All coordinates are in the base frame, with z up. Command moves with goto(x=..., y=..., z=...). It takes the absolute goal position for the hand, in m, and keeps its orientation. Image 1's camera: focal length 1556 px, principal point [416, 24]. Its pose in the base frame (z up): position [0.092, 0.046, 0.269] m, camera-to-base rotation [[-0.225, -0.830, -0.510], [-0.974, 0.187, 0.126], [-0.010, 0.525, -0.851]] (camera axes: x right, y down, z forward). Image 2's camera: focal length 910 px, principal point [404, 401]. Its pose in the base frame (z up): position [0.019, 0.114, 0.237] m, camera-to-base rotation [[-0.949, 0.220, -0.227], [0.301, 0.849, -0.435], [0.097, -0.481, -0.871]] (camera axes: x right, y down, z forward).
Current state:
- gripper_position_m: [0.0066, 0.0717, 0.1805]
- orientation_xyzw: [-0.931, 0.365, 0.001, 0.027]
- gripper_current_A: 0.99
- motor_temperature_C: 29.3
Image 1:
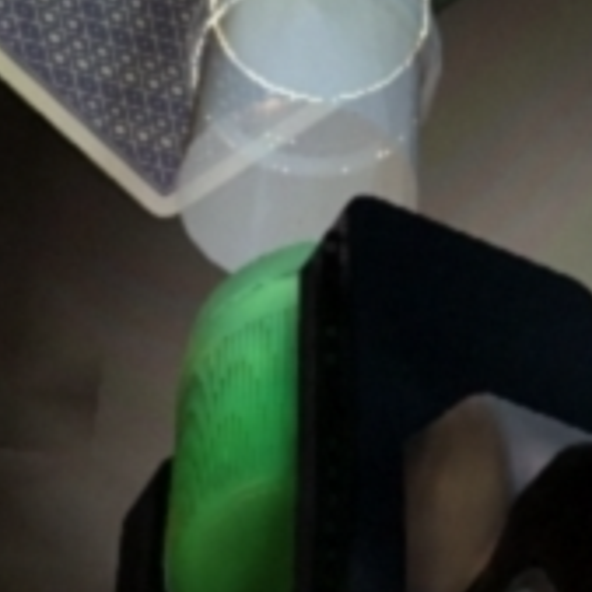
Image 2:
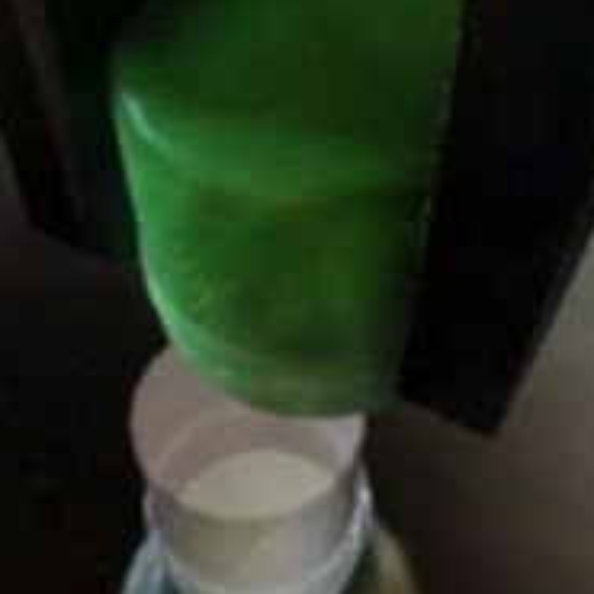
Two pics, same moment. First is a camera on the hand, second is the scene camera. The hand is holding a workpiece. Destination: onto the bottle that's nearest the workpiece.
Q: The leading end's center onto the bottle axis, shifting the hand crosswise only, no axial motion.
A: goto(x=0.0134, y=0.0747, z=0.1805)

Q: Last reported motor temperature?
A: 29.3 C
